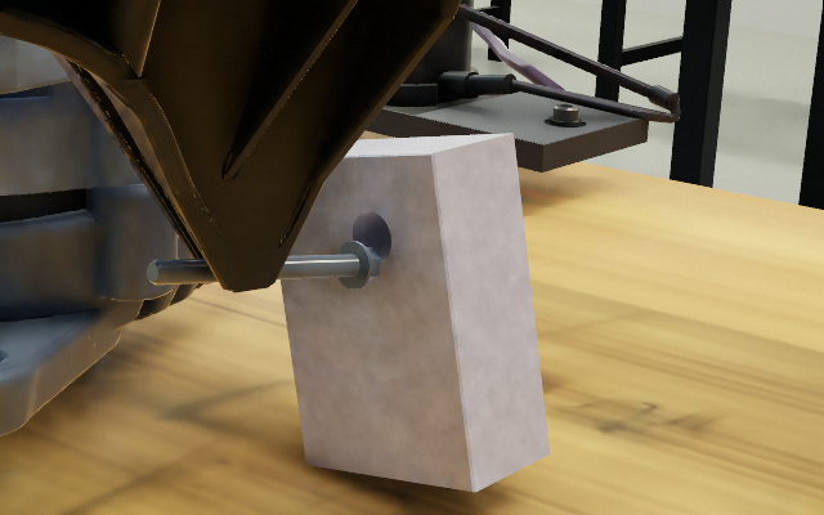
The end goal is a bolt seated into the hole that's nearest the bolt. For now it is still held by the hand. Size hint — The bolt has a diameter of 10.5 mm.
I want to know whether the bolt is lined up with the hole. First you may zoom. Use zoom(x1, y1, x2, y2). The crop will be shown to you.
zoom(210, 140, 430, 360)
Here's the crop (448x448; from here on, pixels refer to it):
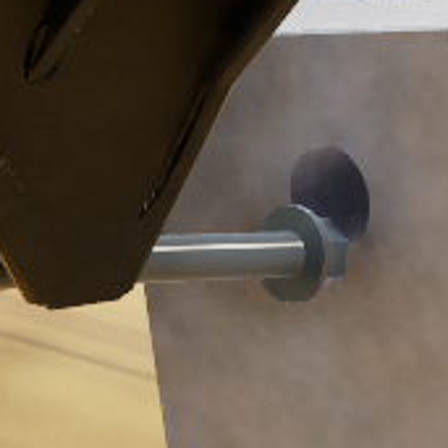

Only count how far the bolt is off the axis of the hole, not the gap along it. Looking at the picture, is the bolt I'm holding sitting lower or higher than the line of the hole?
lower

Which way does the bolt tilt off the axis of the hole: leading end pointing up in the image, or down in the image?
Down

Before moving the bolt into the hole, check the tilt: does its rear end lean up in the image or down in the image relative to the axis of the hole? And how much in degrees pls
Up, 11°

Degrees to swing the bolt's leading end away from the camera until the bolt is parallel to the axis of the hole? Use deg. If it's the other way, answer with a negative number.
-2
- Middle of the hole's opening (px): (329,197)
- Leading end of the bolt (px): (328,252)
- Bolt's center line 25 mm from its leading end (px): (158,259)
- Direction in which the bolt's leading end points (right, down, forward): [0.67, -0.02, 0.74]
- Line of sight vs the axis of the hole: 45°
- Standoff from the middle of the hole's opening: 0.29 cm
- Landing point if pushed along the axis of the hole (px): (346,247)
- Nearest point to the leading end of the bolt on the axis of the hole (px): (311,202)
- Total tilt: 11°
